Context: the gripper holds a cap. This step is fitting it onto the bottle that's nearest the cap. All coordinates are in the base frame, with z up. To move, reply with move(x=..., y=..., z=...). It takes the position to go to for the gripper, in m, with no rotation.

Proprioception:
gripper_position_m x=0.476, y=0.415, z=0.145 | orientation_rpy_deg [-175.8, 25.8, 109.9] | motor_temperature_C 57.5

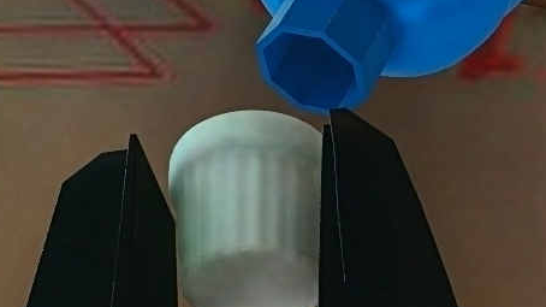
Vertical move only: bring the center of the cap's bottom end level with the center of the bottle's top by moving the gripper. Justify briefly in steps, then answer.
Now at x=0.476, y=0.415, z=0.145
Move by x=0.000, y=0.000, z=-0.022
x: 0.476 + 0.000 = 0.476
y: 0.415 + 0.000 = 0.415
z: 0.145 - 0.022 = 0.123
Final answer: move(x=0.476, y=0.415, z=0.123)
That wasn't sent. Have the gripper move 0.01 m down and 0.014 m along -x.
move(x=0.462, y=0.415, z=0.135)
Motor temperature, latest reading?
57.5 C
